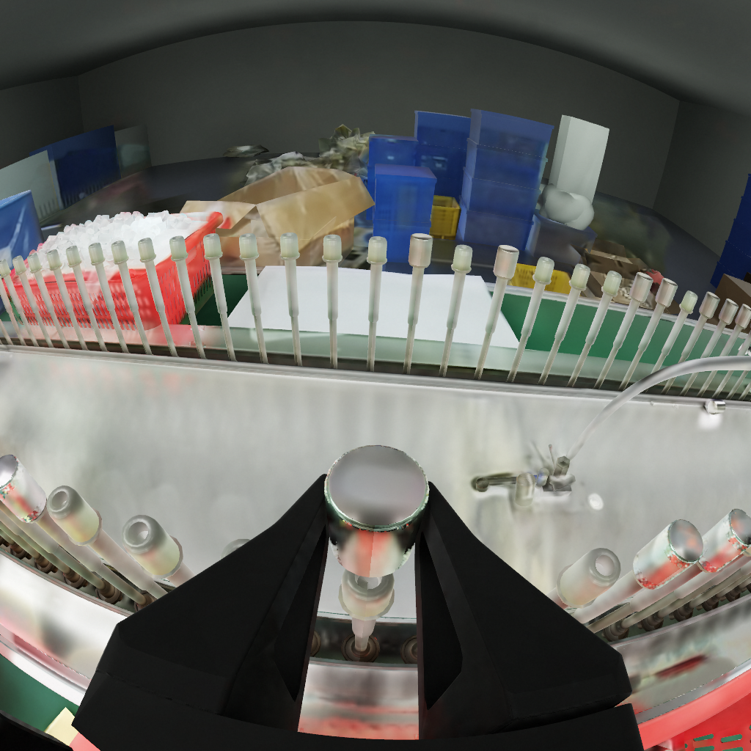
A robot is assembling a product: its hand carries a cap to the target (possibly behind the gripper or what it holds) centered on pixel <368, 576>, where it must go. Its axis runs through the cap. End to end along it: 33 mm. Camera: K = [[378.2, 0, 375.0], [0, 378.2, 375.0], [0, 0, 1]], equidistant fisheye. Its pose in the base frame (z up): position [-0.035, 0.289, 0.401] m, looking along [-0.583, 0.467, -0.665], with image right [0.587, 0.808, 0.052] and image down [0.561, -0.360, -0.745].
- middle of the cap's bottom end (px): x=371, y=539
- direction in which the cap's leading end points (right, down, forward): [-0.05, 0.76, 0.64]
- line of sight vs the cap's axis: 25°
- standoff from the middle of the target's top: 31 mm
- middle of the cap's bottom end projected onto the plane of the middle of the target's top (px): x=368, y=571
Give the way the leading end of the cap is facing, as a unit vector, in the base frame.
[0.03, -0.01, -1.00]
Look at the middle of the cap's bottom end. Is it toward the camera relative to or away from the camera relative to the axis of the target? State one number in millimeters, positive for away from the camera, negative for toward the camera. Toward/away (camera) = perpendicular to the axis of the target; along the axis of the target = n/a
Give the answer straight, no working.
2
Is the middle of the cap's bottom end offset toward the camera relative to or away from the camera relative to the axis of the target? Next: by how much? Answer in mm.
away, 2 mm
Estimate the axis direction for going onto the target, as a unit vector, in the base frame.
[0.00, 0.00, -1.00]
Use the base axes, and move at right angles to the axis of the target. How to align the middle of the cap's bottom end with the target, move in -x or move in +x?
+x
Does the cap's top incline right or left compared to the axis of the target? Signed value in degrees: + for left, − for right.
0
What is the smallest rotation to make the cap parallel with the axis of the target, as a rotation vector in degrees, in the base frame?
[1, 2, 0]
